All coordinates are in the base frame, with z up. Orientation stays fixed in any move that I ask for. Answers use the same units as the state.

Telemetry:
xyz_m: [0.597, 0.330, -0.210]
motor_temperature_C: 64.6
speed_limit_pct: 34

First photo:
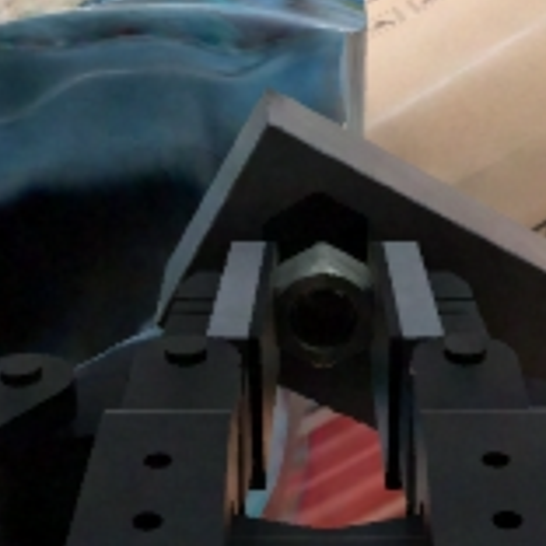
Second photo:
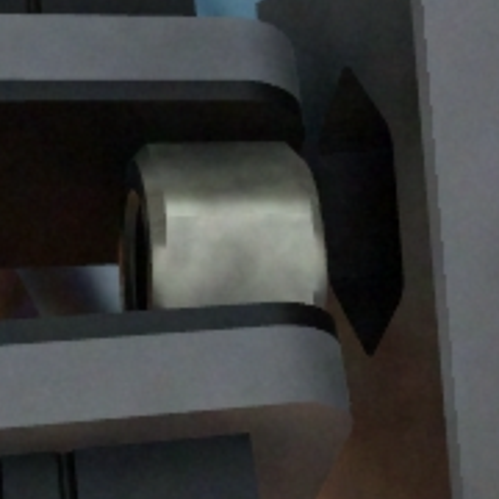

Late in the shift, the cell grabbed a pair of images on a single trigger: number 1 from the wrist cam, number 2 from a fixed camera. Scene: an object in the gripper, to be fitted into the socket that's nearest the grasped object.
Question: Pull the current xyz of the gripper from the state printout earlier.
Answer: [0.597, 0.330, -0.210]
